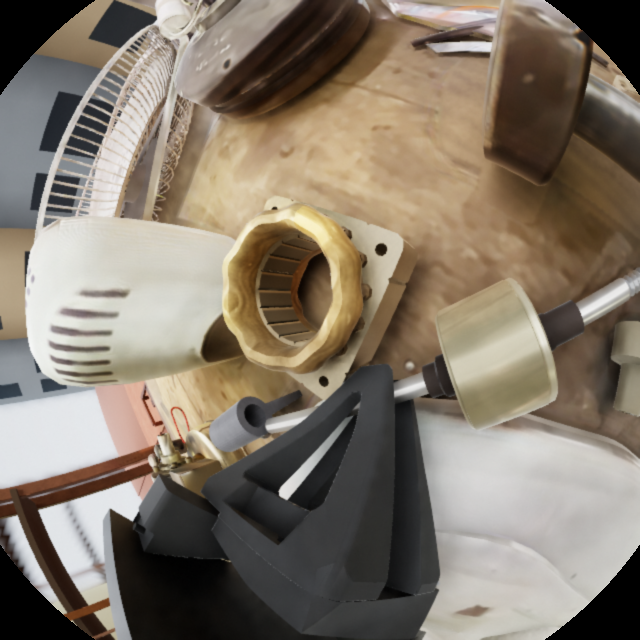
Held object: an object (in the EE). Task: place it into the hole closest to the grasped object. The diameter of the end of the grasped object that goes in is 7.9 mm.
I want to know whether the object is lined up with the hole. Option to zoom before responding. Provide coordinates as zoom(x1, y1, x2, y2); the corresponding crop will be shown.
zoom(210, 370, 320, 480)
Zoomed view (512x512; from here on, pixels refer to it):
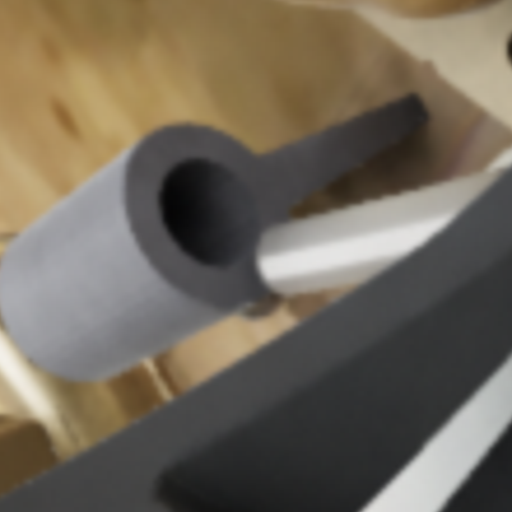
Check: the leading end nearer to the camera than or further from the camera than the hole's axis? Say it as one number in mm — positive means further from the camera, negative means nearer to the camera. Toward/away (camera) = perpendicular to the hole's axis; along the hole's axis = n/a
3.3
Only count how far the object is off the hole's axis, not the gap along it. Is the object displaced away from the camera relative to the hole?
Yes
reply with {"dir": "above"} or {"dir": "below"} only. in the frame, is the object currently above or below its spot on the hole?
{"dir": "below"}
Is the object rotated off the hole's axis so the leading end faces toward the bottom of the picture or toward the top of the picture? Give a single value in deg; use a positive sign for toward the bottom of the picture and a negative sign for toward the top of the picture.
-11
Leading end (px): [278, 261]
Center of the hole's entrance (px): [210, 212]
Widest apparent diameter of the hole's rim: 119 px
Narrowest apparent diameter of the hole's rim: 90 px
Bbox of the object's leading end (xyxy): [250, 226, 305, 296]
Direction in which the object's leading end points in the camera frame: [-0.76, 0.40, 0.51]
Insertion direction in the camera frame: [-0.67, 0.57, 0.47]
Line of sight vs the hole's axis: 39°
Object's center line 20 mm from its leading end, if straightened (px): [388, 198]
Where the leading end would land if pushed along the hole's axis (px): [271, 265]
